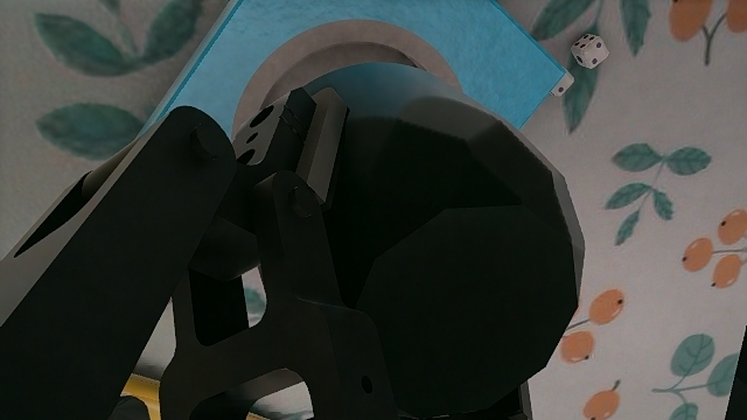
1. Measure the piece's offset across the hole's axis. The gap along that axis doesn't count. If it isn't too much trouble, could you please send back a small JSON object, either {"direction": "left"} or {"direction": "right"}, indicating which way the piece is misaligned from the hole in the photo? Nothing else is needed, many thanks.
{"direction": "left"}
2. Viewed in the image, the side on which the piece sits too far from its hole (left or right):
Left
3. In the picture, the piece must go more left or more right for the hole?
More right
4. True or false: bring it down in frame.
True
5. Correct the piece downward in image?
Yes
